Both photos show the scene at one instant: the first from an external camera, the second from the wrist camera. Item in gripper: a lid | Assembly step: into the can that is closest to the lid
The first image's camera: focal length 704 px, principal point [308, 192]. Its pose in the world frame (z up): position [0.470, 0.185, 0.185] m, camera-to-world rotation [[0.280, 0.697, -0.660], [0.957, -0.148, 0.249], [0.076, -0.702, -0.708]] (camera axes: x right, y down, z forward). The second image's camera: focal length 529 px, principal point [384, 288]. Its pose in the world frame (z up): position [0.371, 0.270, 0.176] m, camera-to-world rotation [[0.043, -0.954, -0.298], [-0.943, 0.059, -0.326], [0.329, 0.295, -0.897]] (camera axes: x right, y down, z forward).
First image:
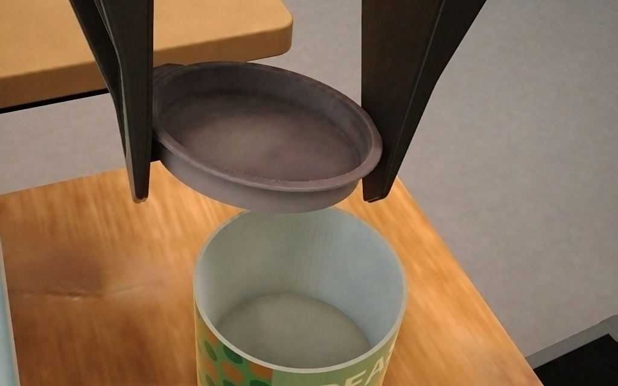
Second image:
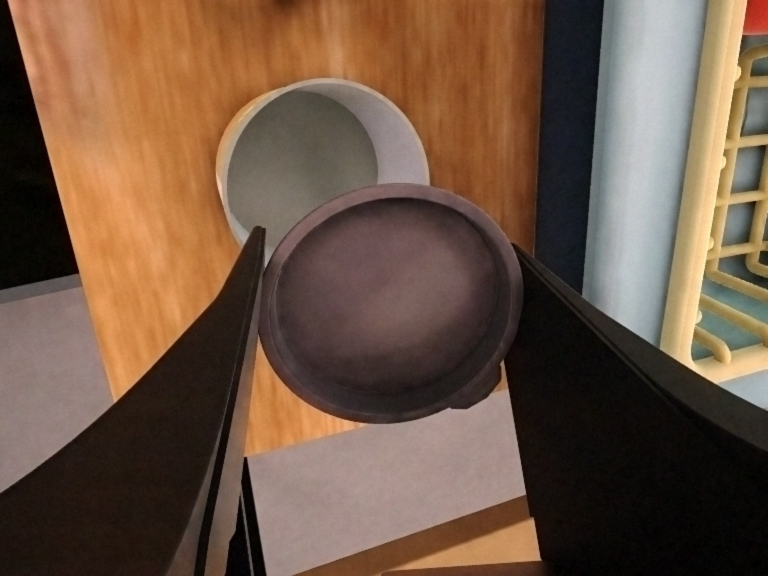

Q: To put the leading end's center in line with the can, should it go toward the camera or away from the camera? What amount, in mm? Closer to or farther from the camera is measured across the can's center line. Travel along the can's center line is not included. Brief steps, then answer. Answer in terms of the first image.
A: The first image: leading end at [259, 148], can at [301, 278]
The second image: leading end at [388, 298], can at [332, 191]
Let g be the gap along the axis, d the offset away from the first image's camera, and s the offset to the right in the first image
s ≈ -14.6 mm
In the first image it looks 34.8 mm out along the axis: 0.61 g + 0.79 d + 0.04 s = 34.8
In the second image it looks 17.5 mm across the axis (down is positive): 0.98 d + 0.18 s = 17.5
Solving: g = 31.4 mm, d = 20.5 mm
So: Toward, 20.5 mm
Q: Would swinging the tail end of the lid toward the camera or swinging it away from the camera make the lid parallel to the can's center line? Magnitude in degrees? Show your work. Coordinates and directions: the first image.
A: If it were straight, the lid would be seen about 48° from end-on
It's seen about 59° from end-on
Its tail end leans 59 - 48 = 11° away from the camera, so its leading end points toward the camera
So: Toward, 11°
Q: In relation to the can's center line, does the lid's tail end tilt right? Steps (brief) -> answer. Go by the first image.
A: Leading end at [259, 148]
10 mm back along its center line: [265, 118]
If it were straight, that would be at [260, 121]
The difference has a component of 5.2 px right
At about 3.66 px/mm, that's 5.2 / 3.66 = 1.4 mm
Its tail end leans asin(1.4 / 10) = 8° that way, so its leading end points left
So: Yes
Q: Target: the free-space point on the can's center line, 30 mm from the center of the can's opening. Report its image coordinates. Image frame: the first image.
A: [308, 208]
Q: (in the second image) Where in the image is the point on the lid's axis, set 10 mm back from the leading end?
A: [394, 315]
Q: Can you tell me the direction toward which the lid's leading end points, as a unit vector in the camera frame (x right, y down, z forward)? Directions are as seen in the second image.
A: [-0.13, -0.42, 0.90]
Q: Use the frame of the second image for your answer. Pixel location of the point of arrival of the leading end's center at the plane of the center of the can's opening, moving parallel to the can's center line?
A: [354, 267]
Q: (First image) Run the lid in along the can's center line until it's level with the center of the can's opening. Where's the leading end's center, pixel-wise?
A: [256, 223]
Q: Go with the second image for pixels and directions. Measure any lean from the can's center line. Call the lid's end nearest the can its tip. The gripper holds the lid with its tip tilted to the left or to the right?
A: The tip is tilted to the right.
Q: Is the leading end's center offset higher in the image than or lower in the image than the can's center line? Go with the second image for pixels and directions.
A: Lower
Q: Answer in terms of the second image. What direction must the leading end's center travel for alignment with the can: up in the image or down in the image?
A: Up
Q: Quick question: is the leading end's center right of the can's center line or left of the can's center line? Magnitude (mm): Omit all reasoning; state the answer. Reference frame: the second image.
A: Right, 6.7 mm
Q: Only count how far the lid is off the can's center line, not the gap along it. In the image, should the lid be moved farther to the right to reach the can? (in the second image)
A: No
